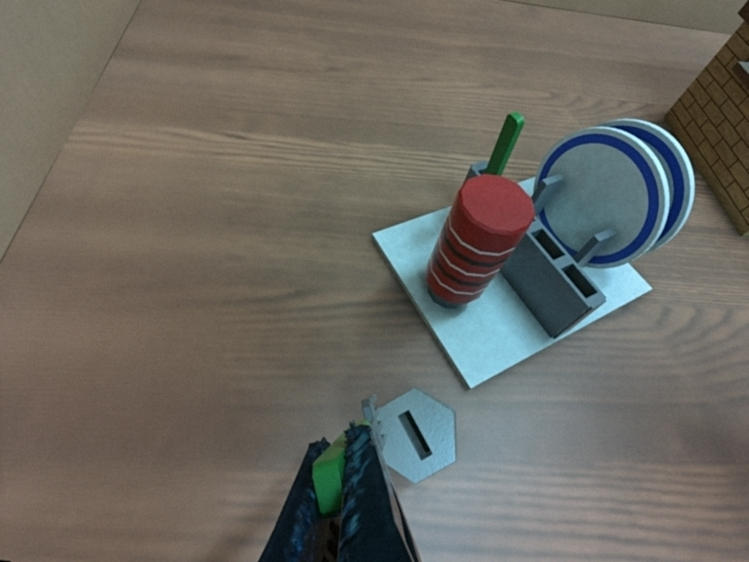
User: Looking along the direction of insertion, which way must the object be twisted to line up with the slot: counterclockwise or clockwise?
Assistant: counterclockwise

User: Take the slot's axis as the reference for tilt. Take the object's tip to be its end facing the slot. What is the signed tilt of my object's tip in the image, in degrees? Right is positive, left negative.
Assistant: -6.0°

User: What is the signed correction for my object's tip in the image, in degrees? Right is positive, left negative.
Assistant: 6.0°

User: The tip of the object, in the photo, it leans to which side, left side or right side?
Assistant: left

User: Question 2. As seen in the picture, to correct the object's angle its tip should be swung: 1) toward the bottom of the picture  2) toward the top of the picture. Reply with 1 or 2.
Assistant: 1

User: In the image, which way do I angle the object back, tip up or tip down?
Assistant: Tip down

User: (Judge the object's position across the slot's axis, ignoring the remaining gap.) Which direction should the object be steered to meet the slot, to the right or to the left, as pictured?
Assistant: It should be steered to the right.

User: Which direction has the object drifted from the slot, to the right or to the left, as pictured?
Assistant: It has drifted to the left.

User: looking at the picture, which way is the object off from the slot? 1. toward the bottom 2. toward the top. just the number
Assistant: 2
